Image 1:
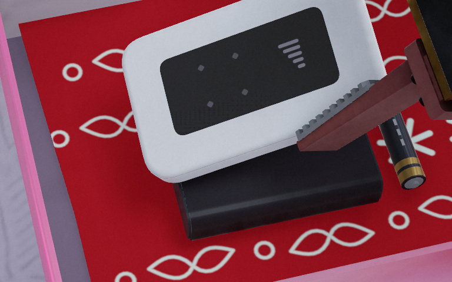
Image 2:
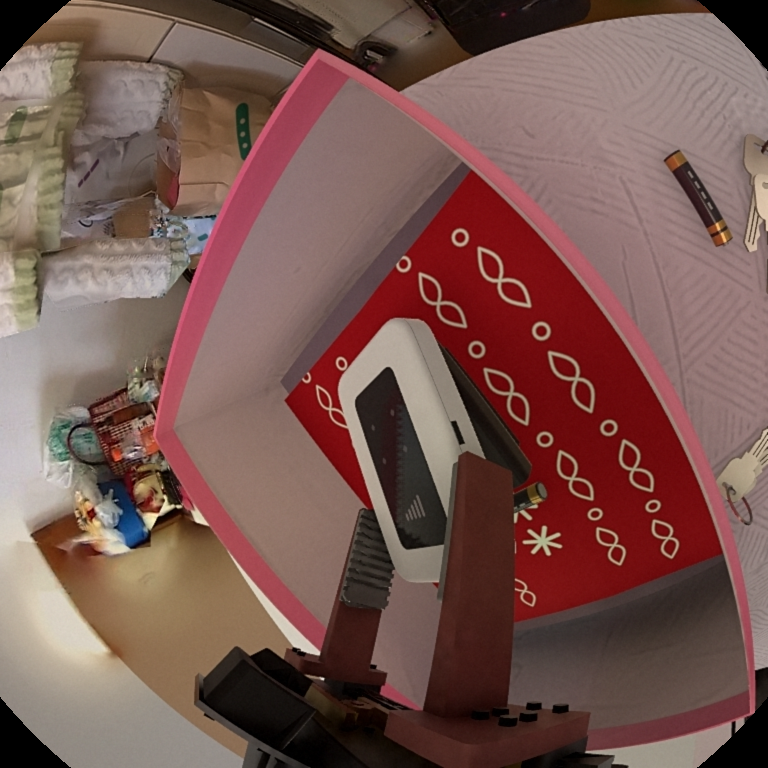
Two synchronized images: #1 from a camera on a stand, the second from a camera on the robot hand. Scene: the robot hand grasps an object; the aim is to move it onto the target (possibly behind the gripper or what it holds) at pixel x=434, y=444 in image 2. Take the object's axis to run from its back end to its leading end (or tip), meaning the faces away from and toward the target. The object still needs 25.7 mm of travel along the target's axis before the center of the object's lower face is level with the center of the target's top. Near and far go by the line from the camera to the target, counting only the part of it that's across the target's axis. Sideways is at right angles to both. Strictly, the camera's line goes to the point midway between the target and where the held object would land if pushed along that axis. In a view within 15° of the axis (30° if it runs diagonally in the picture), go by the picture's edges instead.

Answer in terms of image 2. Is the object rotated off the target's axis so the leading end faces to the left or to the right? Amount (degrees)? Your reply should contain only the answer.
right, 26°

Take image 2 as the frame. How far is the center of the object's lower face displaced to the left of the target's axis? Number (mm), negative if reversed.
-0.5

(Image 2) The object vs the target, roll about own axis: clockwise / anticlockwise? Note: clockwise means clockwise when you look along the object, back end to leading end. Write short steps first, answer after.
Across its leading end, its midline runs from (387, 350) to (466, 568)
Matched to the target, that would run from (384, 353) to (469, 568)
So it's rolled about 2° clockwise
Final answer: clockwise

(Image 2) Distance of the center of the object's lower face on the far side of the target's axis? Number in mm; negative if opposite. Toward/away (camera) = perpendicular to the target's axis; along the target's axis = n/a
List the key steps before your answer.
Image 2: leading end at (425, 455), target at (434, 444)
Image 1: leading end at (258, 81), target at (269, 141)
Let g be the gap along the axis, d the offset away from image 2's camera, and s the offset to the right in image 2
s ≈ 0.5 mm
In image 2 it looks 5.5 mm out along the axis: 0.59 g + 0.81 d = 5.5
In image 1 it looks 22.3 mm out along the axis: 0.53 g - 0.7 d + 0.48 s = 22.3
Solving: g = 25.8 mm, d = -12.0 mm
Final answer: -12.0
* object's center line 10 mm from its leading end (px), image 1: (250, 74)
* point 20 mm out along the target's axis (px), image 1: (271, 113)
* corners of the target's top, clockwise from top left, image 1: (157, 106), (345, 70), (384, 177), (187, 217)
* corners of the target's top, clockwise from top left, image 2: (352, 405), (420, 345), (525, 484), (443, 521)
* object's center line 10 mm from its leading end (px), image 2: (406, 460)
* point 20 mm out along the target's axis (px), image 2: (416, 464)
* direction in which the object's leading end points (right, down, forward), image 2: [0.81, -0.07, 0.58]
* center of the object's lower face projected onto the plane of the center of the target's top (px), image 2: (448, 428)
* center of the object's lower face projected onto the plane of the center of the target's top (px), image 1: (255, 118)

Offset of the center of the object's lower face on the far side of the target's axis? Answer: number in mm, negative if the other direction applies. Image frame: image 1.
+10.2

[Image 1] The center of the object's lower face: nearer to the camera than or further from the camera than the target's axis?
further
